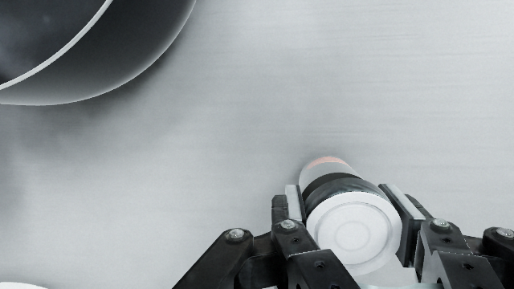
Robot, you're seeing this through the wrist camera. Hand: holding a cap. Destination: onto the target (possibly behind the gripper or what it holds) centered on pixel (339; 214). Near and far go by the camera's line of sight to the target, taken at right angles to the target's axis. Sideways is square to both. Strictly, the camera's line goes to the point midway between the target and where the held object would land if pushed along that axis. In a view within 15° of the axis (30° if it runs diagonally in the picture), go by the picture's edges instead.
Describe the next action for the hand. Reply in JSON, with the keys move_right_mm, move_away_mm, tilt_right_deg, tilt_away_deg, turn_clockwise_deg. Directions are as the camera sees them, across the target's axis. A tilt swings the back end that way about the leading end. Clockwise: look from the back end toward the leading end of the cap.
{"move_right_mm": -1.7, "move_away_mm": 0.6, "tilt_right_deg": 1, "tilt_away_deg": -18, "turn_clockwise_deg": 0}
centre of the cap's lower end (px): (345, 219)
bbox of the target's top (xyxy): [296, 172, 383, 255]
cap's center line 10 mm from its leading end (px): (350, 232)
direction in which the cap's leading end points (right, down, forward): [0.02, -0.34, 0.94]
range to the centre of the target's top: 16.8 cm
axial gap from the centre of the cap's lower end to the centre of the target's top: 12.1 mm
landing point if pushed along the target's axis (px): (342, 211)
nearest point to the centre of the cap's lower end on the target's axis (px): (342, 221)
